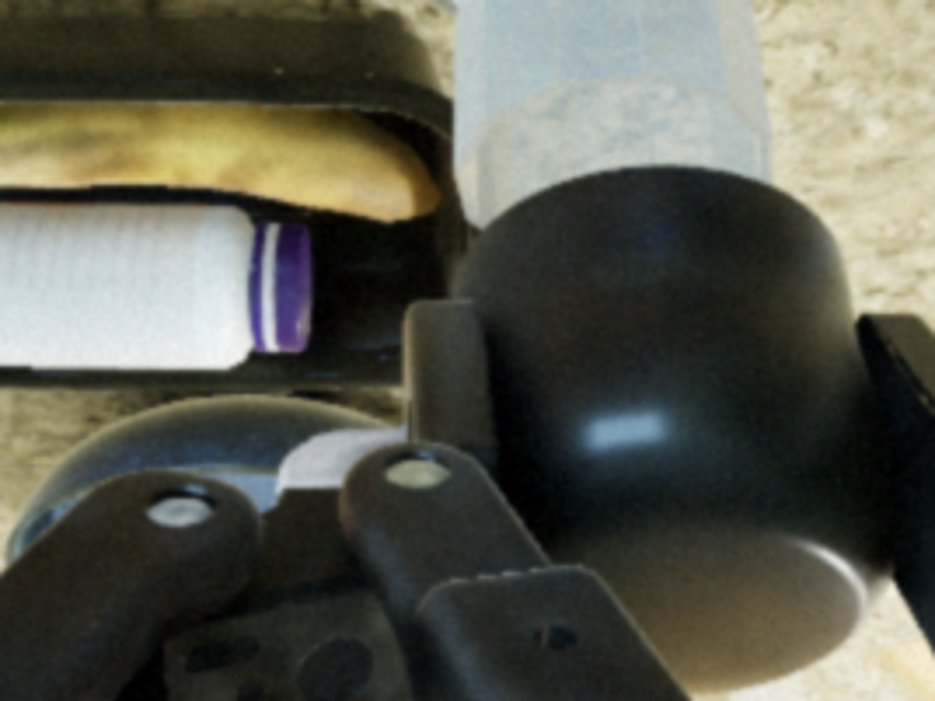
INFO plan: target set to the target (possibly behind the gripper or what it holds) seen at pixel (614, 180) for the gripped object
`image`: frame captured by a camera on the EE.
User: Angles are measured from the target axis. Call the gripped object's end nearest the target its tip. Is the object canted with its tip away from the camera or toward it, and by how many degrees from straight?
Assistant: Tip away from the camera, 4°
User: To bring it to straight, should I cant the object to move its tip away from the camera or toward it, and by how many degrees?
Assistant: Tip toward the camera, 4°
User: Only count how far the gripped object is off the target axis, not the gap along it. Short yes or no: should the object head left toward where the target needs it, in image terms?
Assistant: Yes
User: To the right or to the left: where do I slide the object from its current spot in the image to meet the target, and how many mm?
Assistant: To the left, 2.9 mm
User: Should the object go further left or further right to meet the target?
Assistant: left
